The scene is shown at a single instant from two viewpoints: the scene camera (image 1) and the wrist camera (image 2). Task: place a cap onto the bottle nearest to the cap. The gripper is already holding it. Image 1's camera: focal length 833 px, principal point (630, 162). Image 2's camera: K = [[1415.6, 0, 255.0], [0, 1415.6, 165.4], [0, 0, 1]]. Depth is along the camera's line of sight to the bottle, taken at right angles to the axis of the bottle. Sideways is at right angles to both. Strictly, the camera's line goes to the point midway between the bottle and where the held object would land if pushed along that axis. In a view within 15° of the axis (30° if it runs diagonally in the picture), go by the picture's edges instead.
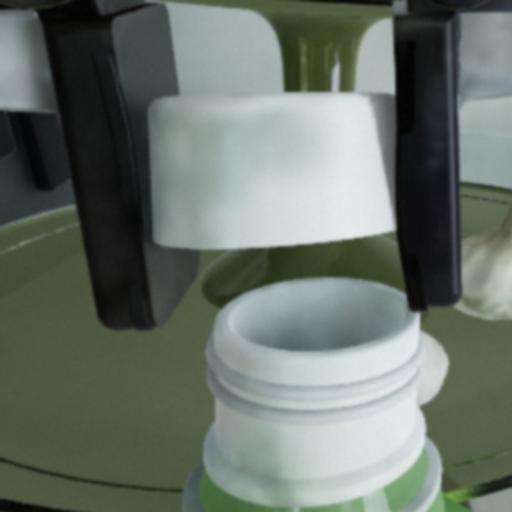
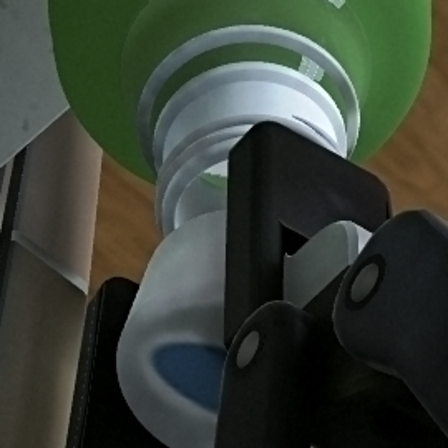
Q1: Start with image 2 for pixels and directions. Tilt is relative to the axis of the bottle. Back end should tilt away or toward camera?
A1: away
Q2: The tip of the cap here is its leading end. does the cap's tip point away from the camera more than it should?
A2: yes
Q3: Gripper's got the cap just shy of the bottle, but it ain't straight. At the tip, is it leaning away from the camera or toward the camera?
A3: Away
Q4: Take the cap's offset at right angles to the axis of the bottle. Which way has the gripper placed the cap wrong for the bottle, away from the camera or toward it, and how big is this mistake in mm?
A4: Away from the camera, 4.2 mm.
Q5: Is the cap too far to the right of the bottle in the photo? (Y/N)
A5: N
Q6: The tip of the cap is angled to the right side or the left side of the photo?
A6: It is angled to the right side.
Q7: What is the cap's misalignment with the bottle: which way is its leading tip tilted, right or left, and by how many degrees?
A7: Right, 12 degrees
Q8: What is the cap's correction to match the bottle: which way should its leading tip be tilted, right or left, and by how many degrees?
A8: Left, 12 degrees
